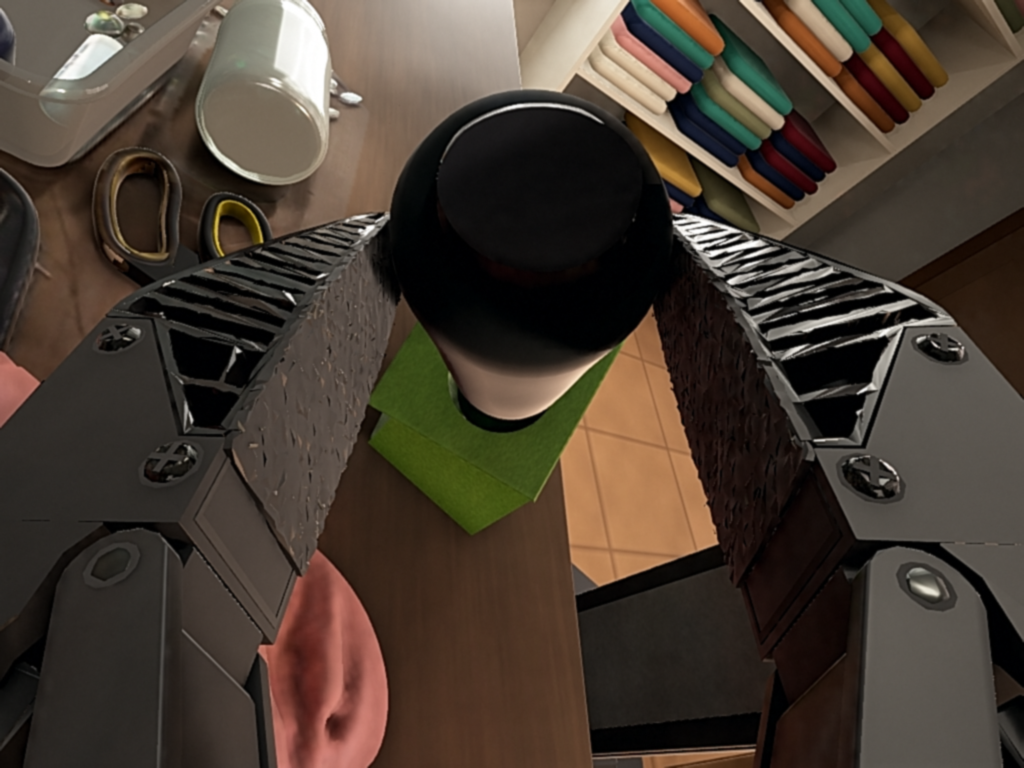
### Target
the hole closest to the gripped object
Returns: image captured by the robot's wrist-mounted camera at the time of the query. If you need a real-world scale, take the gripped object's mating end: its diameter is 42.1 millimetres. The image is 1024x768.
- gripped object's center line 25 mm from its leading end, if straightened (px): (507, 357)
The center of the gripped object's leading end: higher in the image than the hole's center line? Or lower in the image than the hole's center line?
higher
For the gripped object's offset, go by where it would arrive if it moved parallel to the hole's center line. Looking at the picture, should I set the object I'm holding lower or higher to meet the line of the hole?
lower
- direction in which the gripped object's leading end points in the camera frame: [-0.04, 0.19, 0.98]
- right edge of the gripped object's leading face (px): (558, 372)
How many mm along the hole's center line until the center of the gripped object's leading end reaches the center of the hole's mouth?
Hard to tell from nearly end-on: roughly 0 to 17 mm. A look from the side would settle it.
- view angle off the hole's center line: 11°
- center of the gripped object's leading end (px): (509, 372)
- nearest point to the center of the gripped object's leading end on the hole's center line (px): (501, 374)
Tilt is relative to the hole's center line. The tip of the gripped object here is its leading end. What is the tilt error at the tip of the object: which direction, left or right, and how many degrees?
Left, 3°
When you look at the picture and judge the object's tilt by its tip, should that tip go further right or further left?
The tip should go further right.
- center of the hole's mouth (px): (502, 378)
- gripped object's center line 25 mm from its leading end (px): (512, 356)
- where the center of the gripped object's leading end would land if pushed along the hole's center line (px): (510, 375)
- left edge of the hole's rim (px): (448, 378)
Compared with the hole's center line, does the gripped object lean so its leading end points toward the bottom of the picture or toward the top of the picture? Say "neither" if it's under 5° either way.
neither
